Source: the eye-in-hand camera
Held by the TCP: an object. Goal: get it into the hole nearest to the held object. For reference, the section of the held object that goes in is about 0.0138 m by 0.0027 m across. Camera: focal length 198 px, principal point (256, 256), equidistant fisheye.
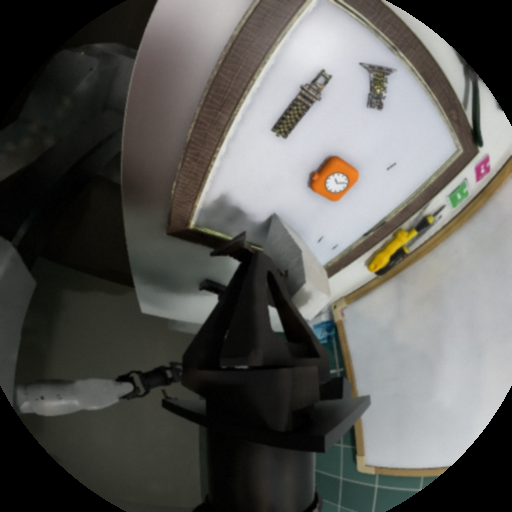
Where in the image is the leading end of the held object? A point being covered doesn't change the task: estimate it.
(279, 276)

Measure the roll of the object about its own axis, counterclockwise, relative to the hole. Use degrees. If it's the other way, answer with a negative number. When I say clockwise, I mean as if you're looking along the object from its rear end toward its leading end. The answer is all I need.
-1

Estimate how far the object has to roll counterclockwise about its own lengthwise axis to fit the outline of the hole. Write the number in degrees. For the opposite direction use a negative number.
+1

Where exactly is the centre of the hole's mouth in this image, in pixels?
(279, 277)

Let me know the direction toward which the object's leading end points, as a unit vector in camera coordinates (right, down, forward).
[0.67, 0.43, 0.61]

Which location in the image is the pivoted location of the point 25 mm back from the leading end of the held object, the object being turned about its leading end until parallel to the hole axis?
(257, 264)

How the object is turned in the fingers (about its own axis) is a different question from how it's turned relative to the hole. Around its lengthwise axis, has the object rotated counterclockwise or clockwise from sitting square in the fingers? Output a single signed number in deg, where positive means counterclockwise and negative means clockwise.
-2

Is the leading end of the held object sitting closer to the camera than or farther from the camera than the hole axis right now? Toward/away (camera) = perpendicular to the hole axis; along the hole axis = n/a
Closer

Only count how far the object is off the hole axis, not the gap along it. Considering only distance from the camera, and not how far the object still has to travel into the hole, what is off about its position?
It is too close to the camera

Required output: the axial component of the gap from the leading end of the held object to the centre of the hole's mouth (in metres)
0.0032

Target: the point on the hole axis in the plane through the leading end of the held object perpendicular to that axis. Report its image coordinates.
(276, 275)
